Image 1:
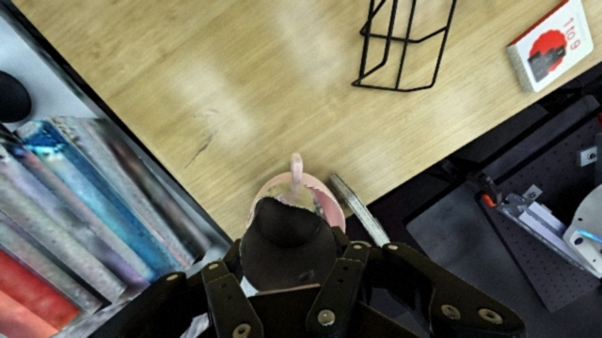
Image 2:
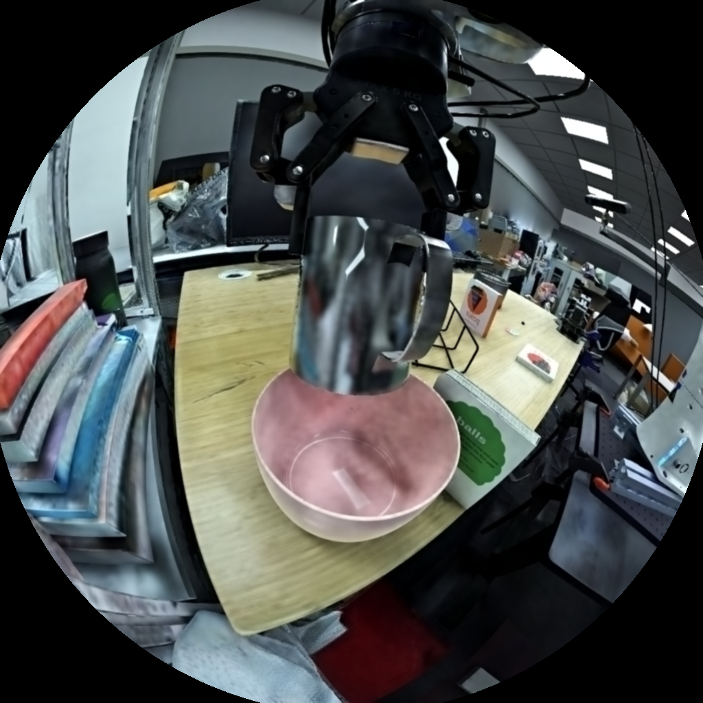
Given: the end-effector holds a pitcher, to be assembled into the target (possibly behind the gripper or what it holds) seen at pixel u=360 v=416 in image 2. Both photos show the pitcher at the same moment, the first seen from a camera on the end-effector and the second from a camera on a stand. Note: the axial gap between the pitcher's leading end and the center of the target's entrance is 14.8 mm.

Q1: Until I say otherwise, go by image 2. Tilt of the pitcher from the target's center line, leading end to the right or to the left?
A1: right
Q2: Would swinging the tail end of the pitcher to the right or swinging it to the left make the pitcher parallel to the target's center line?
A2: right
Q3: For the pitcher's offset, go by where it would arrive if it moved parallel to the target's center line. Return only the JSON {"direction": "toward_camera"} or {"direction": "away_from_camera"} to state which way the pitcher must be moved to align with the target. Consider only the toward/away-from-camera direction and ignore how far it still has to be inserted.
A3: {"direction": "toward_camera"}
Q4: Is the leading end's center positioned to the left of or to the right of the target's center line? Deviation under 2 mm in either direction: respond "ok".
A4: left
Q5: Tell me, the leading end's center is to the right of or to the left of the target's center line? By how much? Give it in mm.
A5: left, 13 mm
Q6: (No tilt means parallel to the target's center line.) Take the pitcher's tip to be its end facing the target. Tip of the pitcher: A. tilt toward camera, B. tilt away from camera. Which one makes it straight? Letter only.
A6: B
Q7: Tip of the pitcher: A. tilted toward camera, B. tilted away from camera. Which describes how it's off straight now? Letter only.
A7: A
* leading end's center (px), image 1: [288, 215]
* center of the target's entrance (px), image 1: [296, 231]
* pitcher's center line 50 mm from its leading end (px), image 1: [289, 233]
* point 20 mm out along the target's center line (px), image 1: [297, 241]
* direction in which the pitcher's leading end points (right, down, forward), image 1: [-0.07, -0.07, 0.99]
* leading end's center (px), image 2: [349, 362]
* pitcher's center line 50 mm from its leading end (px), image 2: [360, 284]
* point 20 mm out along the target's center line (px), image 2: [367, 391]
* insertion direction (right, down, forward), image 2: [-0.14, 0.82, 0.55]
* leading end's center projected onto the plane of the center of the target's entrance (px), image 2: [346, 380]
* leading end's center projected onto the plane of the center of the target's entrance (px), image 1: [288, 209]
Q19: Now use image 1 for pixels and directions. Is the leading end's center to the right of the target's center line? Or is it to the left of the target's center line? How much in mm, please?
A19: left, 8 mm
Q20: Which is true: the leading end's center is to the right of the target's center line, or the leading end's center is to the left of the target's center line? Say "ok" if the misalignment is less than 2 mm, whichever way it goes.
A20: left
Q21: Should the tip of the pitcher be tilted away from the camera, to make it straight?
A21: No
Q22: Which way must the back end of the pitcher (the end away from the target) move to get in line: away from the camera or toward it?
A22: Away from the camera
